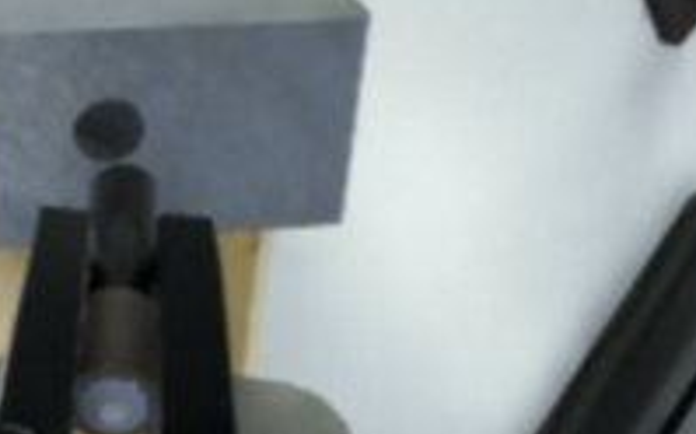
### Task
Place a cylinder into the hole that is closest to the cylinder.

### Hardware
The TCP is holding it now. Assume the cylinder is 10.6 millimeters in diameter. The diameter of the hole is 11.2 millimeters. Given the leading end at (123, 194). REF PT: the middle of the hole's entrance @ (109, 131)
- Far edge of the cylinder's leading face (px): (130, 225)
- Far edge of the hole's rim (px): (117, 160)
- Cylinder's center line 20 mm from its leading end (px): (119, 276)
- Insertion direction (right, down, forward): [-0.16, -0.43, 0.89]
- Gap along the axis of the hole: 12.8 mm
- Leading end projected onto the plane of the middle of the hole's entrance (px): (110, 149)

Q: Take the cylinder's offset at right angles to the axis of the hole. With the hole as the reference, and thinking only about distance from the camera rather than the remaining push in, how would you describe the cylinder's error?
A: Further from the camera than the target

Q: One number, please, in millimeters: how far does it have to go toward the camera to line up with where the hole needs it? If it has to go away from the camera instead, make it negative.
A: +3.2 mm

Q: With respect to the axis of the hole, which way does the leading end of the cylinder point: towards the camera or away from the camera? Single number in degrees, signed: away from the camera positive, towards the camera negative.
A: 5

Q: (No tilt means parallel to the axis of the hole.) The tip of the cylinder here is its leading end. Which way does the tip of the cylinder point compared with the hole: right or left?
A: Right

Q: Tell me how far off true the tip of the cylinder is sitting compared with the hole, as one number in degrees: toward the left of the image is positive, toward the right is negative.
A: -9°
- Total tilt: 10°
